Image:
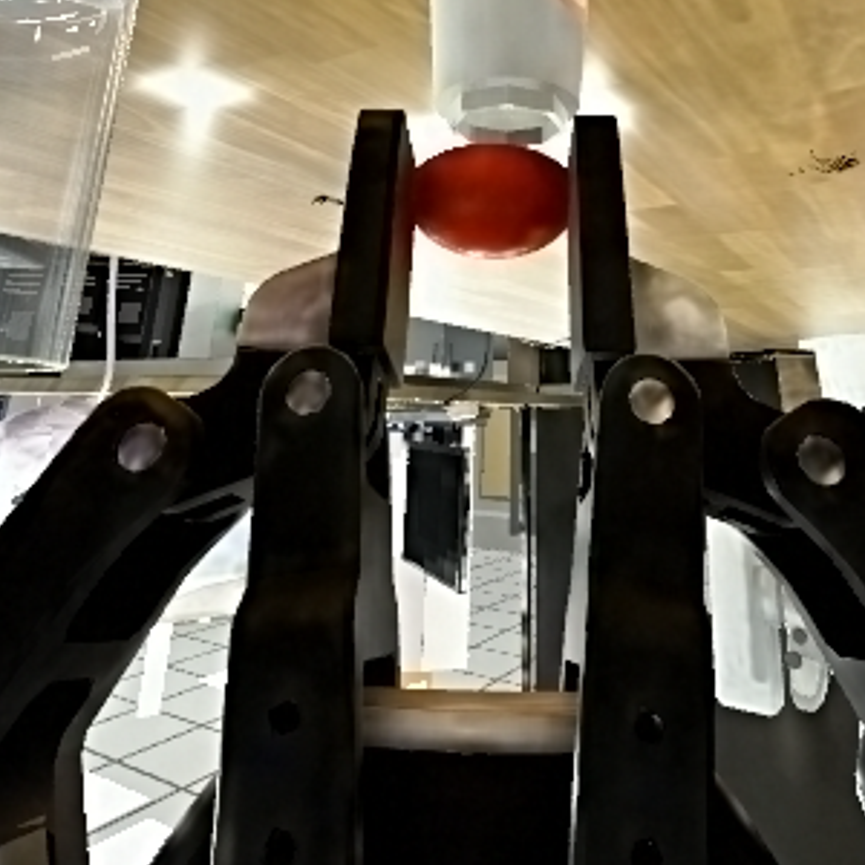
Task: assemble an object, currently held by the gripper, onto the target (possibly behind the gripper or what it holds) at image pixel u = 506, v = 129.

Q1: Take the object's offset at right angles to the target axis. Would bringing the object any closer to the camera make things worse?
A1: Yes

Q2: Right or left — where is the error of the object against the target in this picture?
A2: Left

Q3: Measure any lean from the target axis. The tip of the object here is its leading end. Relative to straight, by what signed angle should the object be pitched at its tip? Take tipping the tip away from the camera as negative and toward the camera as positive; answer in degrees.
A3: +14°

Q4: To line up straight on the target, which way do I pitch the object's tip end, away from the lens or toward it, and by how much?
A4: Toward the lens, 14°

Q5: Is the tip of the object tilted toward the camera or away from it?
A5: away
